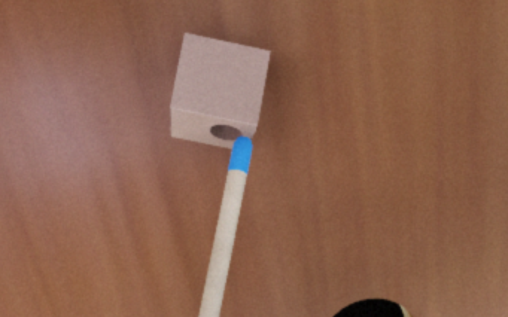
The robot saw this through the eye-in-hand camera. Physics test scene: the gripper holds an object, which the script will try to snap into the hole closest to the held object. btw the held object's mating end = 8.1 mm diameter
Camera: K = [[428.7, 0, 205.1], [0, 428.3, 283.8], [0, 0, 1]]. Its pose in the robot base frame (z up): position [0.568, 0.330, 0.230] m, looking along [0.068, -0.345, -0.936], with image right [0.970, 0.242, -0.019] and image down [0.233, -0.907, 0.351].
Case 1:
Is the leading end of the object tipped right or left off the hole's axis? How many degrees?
1.2 degrees right

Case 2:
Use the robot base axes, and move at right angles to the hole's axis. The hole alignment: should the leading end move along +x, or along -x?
-x
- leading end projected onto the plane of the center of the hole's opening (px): [244, 136]
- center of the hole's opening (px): [226, 132]
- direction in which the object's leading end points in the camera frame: [0.20, -0.97, 0.12]
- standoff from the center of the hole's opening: 1.5 mm

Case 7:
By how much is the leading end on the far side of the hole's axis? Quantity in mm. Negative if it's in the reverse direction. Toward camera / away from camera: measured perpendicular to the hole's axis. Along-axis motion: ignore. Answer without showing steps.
0.3

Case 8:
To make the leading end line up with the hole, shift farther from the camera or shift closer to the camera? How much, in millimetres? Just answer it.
0.3 mm closer
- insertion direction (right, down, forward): [0.18, -0.98, 0.10]

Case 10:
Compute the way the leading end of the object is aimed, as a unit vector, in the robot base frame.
[-0.03, 0.89, -0.45]
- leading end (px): [244, 139]
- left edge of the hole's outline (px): [209, 129]
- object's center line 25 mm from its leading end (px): [232, 198]
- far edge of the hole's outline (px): [225, 140]

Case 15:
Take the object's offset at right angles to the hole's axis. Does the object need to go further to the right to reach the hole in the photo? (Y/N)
N

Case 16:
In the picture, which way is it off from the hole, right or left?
right

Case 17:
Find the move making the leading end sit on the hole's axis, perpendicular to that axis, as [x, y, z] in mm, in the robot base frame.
[-7.7, -0.5, -0.1]
